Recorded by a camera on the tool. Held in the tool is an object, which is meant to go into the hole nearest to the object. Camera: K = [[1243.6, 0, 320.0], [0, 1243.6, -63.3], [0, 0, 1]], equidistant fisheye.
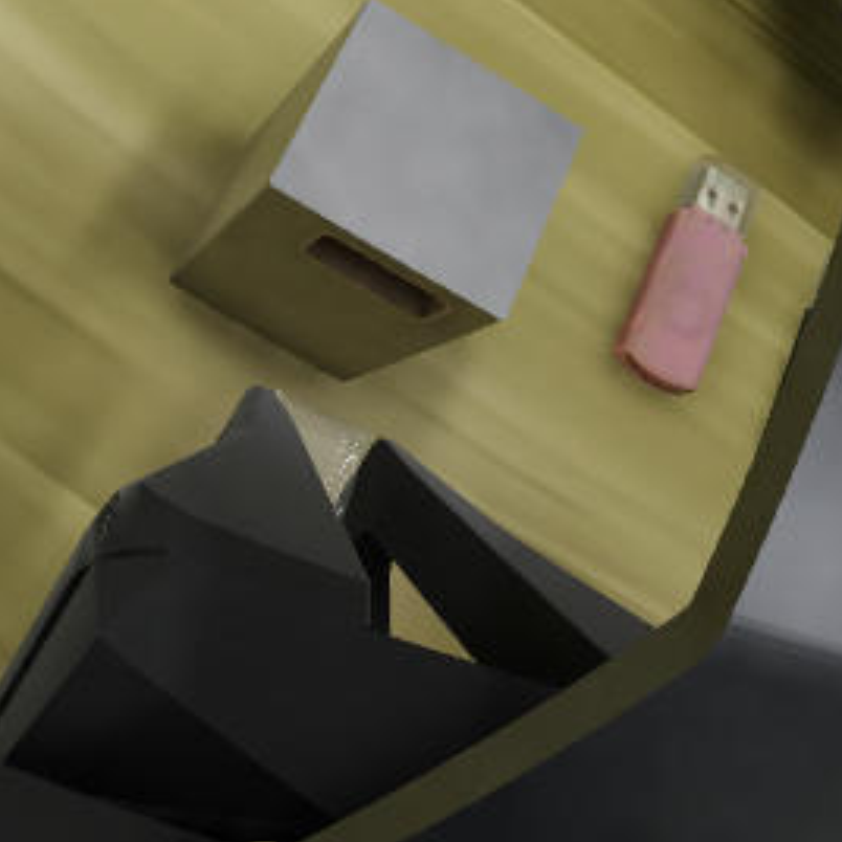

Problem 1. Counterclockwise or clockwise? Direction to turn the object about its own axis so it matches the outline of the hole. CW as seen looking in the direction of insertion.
Counterclockwise
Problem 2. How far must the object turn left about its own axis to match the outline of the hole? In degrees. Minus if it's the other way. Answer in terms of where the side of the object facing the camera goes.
8
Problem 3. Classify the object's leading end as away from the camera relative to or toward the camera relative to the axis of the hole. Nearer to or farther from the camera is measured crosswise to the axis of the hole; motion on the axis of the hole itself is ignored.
Away
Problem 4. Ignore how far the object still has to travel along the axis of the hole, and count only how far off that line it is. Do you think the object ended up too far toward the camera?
No
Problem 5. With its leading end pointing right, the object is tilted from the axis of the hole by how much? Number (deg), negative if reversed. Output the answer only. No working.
-7
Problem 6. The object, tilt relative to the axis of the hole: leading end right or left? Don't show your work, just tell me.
Left
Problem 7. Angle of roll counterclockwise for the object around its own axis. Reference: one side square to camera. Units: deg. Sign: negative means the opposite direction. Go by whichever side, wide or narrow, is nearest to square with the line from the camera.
-23
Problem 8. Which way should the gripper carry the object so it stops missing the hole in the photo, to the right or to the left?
It should carry it to the left.
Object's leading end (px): (313, 413)
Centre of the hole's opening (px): (375, 278)
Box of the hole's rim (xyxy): [300, 232, 452, 320]
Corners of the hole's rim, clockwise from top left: (300, 251), (325, 232), (452, 305), (420, 320)
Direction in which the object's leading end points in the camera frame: [0.31, -0.75, 0.58]
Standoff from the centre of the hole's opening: 21.0 mm
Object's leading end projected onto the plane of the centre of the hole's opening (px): (377, 284)
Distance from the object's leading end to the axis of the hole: 2.1 mm
